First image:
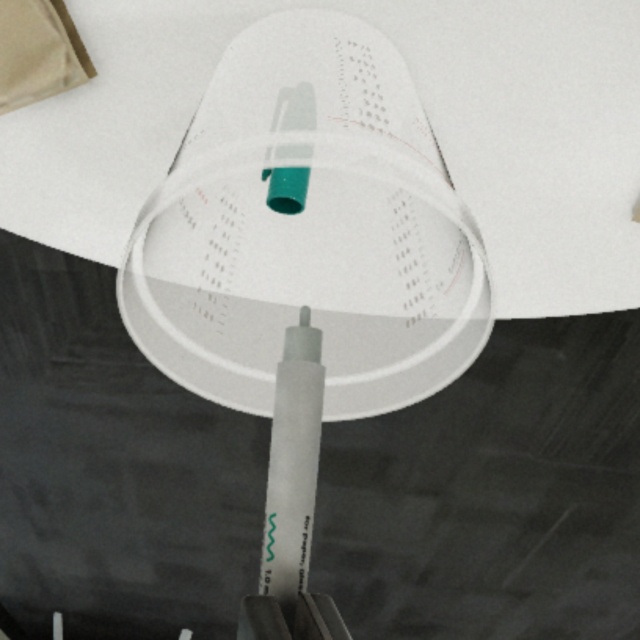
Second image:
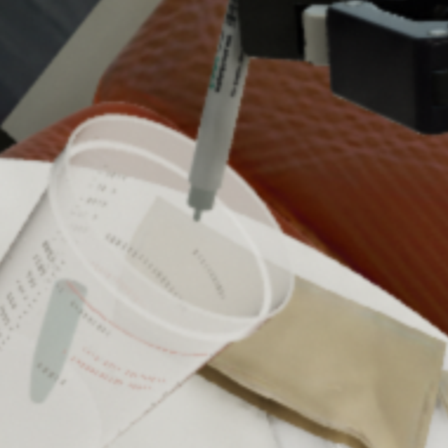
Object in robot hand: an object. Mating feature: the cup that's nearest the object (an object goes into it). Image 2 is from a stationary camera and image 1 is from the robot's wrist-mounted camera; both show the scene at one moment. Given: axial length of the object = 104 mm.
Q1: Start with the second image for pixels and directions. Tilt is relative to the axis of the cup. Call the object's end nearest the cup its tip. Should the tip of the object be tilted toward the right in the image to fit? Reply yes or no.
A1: no
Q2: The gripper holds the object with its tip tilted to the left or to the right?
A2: The tip is tilted to the right.
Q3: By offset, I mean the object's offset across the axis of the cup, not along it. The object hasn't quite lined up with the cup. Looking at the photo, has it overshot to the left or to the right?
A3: It has overshot to the right.
